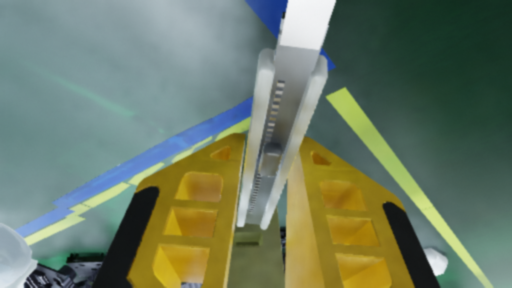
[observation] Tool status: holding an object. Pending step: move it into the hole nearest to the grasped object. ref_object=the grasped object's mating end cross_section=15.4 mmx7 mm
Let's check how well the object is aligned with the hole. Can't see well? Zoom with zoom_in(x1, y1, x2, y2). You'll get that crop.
zoom_in(190, 150, 320, 280)
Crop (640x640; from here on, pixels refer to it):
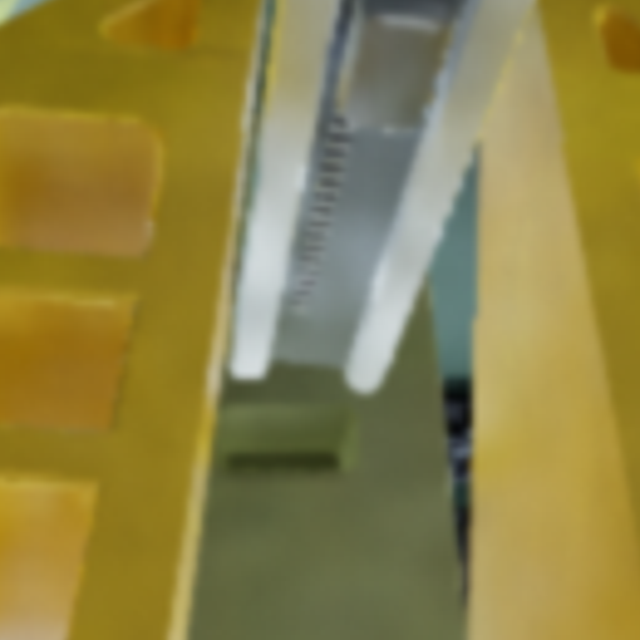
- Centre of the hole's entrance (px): (287, 437)
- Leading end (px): (306, 355)
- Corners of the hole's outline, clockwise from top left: (214, 406), (356, 403), (361, 469), (216, 473)
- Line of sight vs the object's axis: 17.7°
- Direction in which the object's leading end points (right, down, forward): [-0.09, 0.49, 0.87]
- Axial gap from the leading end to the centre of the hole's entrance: 2.32 cm
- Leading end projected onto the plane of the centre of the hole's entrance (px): (284, 438)

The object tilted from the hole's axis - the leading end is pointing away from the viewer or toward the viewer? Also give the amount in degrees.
Away, 6.0°

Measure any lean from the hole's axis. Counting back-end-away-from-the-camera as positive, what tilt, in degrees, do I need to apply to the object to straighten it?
6.0 degrees

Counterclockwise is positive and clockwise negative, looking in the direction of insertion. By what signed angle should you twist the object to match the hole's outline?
+7.8°

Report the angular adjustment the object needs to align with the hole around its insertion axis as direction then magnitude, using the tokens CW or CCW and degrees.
CCW 7.8
